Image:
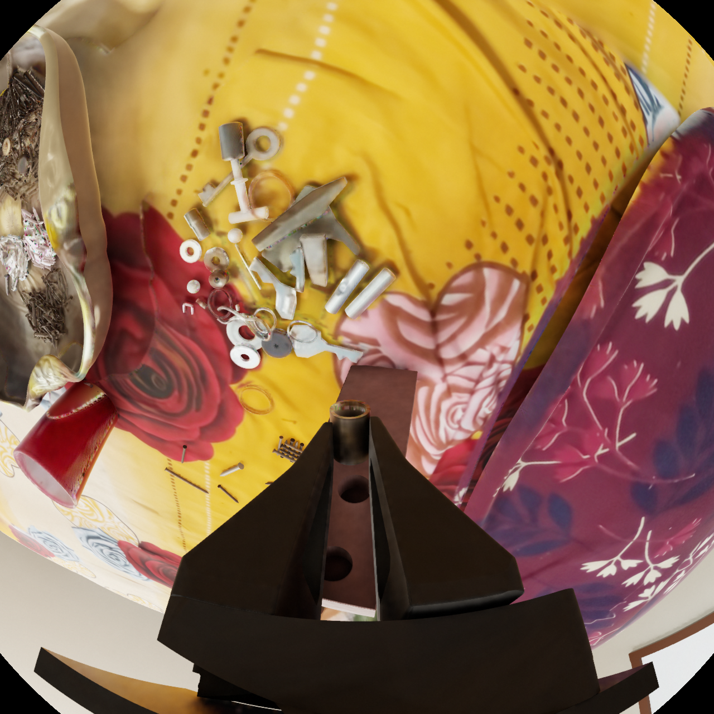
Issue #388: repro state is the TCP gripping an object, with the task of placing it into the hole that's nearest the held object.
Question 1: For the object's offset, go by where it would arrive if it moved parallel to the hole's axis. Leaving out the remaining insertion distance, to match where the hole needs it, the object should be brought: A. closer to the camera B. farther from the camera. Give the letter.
B

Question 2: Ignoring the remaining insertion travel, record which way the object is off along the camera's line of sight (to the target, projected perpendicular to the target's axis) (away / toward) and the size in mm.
Toward, 2.6 mm

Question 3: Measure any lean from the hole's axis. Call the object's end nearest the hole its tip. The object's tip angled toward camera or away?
toward

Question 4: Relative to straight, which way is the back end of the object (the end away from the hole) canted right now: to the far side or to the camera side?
Far side

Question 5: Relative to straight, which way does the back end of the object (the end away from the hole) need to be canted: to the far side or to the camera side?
Camera side
